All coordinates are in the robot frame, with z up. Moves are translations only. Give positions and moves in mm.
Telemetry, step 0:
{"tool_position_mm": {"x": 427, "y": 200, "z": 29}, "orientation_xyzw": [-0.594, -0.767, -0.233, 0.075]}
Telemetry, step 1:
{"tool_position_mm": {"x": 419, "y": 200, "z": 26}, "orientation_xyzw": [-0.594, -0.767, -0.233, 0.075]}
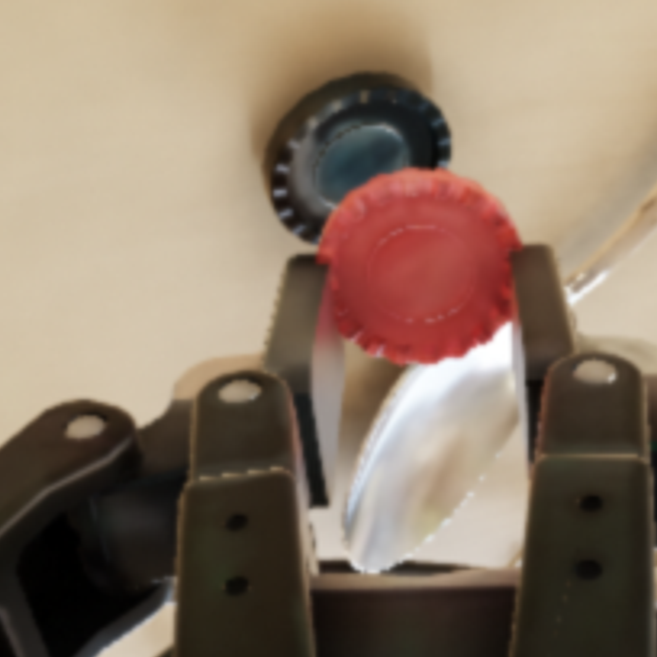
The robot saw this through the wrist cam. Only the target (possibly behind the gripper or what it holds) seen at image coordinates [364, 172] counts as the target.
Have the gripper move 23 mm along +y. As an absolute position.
{"x": 419, "y": 223, "z": 26}
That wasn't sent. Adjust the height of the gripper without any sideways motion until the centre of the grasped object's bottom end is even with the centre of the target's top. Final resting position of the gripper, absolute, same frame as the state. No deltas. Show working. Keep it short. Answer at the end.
Now at {"x": 419, "y": 200, "z": 26}
Move by {"x": 0, "y": 0, "z": -19}
x: 419 + 0 = 419
y: 200 + 0 = 200
z: 26 - 19 = 7
So: {"x": 419, "y": 200, "z": 7}
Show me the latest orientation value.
[-0.594, -0.767, -0.233, 0.075]
